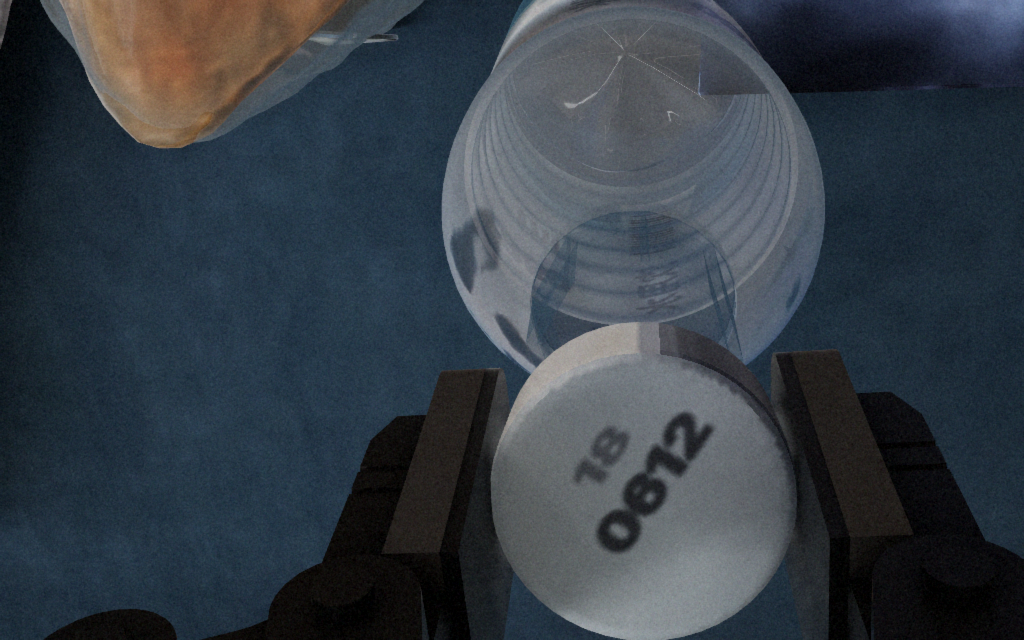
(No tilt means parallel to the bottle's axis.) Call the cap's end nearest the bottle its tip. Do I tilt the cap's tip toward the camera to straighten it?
Yes.
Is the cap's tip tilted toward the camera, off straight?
No.
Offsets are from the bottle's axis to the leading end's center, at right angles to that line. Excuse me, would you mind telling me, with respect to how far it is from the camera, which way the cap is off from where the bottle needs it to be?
Too far from the camera
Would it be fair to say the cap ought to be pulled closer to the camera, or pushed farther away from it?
pulled
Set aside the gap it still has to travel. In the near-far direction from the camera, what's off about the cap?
It's too far from the camera.
